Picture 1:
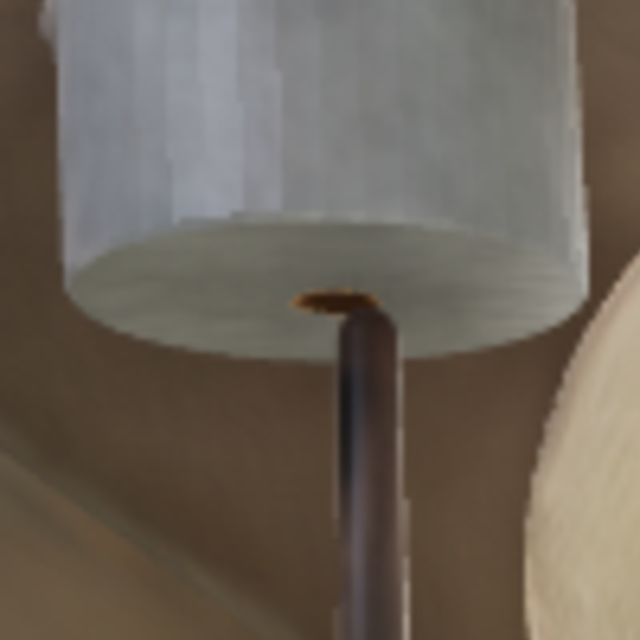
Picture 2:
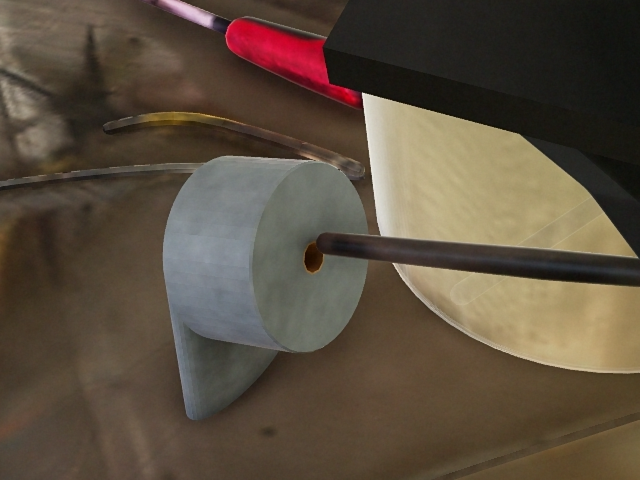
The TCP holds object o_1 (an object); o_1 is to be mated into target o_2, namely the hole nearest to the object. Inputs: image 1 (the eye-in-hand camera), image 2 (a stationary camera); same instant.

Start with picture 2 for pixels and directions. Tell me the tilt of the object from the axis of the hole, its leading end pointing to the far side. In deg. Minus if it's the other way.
1

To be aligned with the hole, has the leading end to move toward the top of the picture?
no

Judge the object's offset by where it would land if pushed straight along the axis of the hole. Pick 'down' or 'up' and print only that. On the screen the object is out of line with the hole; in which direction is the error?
up

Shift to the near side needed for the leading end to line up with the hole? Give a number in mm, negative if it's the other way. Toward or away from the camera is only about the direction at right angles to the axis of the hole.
-0.4

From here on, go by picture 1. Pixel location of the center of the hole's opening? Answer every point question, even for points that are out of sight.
x=336, y=302

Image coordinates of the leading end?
x=367, y=307

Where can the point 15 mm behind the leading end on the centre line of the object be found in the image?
x=374, y=491

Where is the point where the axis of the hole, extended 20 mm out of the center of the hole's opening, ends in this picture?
x=347, y=545

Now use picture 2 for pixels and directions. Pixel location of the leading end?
x=318, y=242

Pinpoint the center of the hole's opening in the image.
x=313, y=257

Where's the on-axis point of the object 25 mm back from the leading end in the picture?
x=415, y=251

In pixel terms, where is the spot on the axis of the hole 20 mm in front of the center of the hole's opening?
x=391, y=266

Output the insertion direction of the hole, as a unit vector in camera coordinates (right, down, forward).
[-0.79, -0.08, 0.60]

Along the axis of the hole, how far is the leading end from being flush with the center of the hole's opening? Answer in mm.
1.0 mm

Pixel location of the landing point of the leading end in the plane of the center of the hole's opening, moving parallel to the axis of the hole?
x=314, y=242

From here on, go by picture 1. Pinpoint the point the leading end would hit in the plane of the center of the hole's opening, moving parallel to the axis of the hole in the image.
x=366, y=295

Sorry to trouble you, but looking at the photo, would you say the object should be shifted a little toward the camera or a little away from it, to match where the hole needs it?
away

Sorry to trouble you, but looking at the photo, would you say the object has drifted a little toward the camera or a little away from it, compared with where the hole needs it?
toward

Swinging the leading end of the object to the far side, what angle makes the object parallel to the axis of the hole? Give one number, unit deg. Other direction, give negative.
-1
